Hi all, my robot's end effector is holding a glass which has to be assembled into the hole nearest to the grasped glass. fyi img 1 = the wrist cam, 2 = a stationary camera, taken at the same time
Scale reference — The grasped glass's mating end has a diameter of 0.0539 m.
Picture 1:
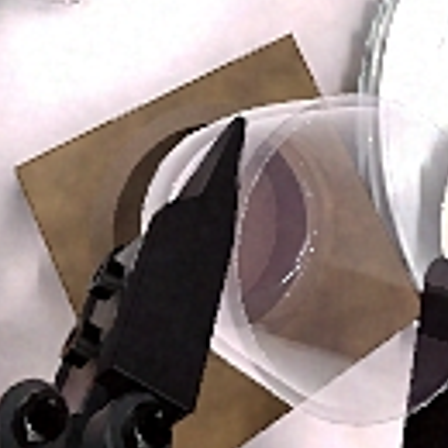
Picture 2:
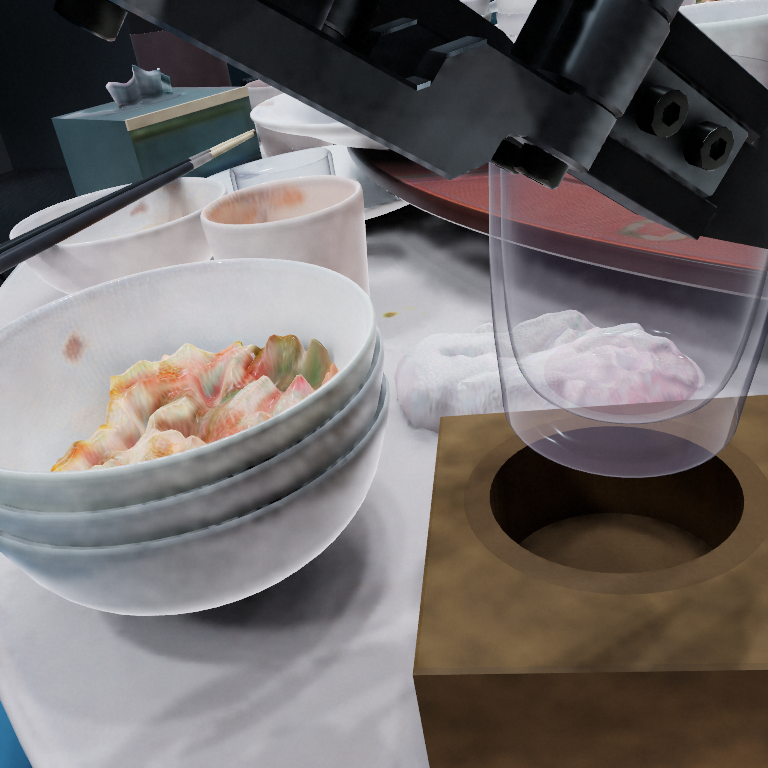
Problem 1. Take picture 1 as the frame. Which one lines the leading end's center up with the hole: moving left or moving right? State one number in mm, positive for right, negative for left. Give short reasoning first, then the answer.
Leading end at (234, 219), hole at (213, 225)
Gap along the axis ≈ 20.0 mm
Pushed straight in, it lands at (215, 215)
Its miss has a component of 1.6 px right
Scale that way ≈ 3.48 px/mm
Offset = 1.6 / 3.48 = 0.5 mm
So: -0.5

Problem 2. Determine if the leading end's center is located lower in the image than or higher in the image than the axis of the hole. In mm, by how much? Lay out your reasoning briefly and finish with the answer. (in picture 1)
Leading end at (234, 219), hole at (213, 225)
Gap along the axis ≈ 20.0 mm
Pushed straight in, it lands at (215, 215)
Its miss has a component of 10.1 px up in the image
Scale that way ≈ 3.82 px/mm
Offset = 10.1 / 3.82 = 2.6 mm
So: higher, 2.6 mm

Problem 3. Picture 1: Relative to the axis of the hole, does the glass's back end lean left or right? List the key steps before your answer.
Leading end at (234, 219)
50 mm back along its center line: (323, 240)
If it were straight, that would be at (299, 234)
The difference has a component of 24.1 px right
At about 4.75 px/mm, that's 24.1 / 4.75 = 5.1 mm
Its back end leans asin(5.1 / 50) = 6° that way, so its leading end points left
So: right

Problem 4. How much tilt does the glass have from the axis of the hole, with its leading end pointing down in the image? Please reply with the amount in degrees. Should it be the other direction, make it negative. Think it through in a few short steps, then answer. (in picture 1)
Leading end at (234, 219)
50 mm back along its center line: (323, 240)
If it were straight, that would be at (299, 234)
The difference has a component of 6.4 px down in the image
At about 5.44 px/mm, that's 6.4 / 5.44 = 1.2 mm
Its back end leans asin(1.2 / 50) = 1° that way, so its leading end points up in the image
So: -1

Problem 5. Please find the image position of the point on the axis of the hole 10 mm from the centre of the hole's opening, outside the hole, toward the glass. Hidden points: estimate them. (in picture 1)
(222, 228)

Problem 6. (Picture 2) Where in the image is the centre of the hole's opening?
(611, 490)

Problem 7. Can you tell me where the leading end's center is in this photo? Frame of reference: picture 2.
(616, 409)

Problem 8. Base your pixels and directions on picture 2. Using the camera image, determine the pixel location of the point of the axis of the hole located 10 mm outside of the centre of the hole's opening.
(610, 454)

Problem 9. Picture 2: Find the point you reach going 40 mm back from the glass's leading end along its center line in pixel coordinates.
(631, 238)

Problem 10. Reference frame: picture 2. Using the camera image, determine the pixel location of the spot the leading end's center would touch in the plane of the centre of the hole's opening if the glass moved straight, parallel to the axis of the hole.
(617, 484)

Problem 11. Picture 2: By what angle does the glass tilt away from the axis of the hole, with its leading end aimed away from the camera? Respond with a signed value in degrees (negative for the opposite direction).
3

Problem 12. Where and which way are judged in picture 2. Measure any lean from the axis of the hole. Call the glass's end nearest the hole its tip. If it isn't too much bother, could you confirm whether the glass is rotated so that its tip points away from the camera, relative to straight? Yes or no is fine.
Yes
